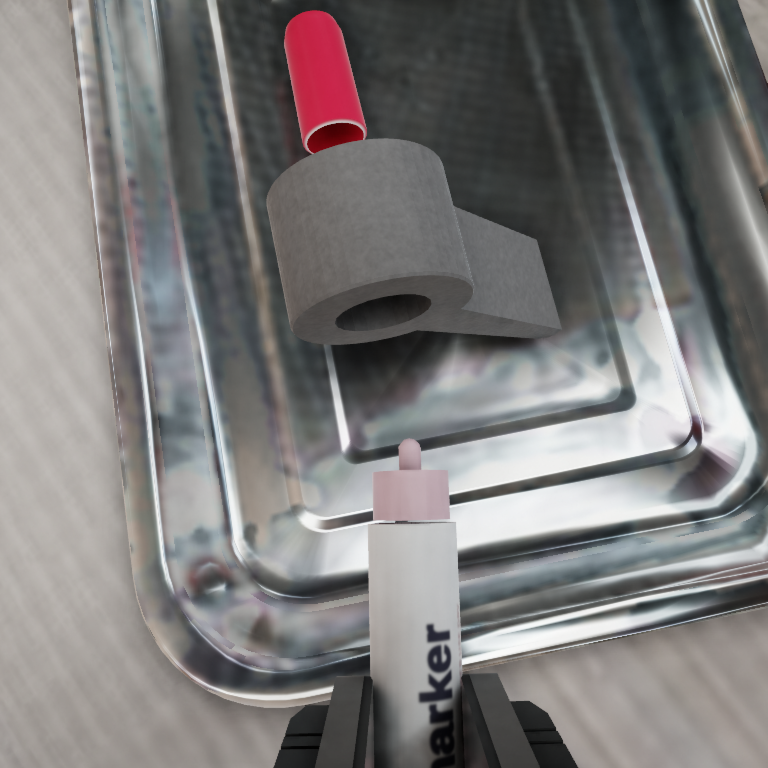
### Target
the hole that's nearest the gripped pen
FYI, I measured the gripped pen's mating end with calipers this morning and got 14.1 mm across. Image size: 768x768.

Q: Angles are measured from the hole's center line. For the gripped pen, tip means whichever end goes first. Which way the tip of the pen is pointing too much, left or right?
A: It points too much to the right.
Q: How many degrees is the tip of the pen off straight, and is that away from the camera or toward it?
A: 2°, toward the camera
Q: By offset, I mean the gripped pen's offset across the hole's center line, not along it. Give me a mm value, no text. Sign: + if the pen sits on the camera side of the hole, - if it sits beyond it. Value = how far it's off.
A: 3.4
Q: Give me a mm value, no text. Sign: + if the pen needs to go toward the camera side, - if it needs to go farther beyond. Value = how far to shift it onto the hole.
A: -3.4
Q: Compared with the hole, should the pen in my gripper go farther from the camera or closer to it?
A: It should go farther from the camera.
